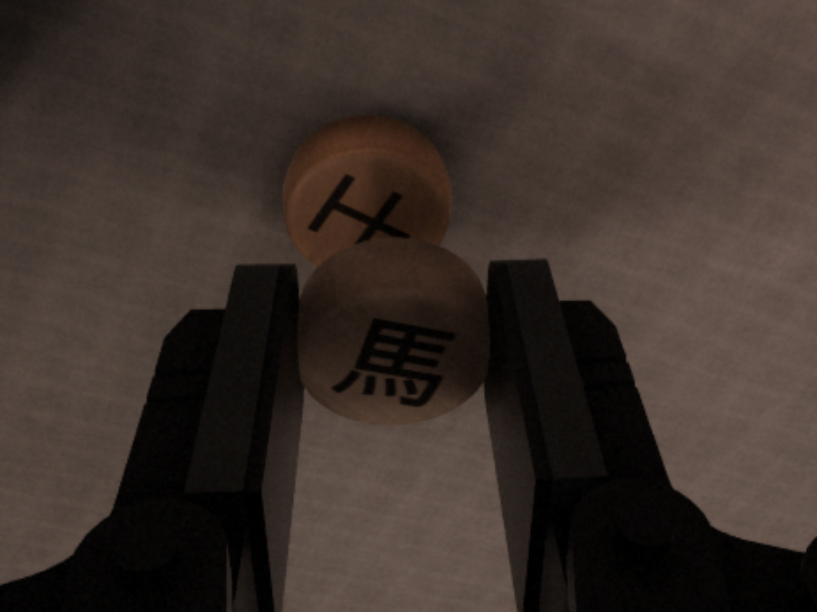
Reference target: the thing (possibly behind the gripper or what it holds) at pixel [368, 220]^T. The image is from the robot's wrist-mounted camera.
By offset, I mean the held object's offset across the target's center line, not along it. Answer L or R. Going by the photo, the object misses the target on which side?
R
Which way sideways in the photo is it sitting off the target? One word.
right
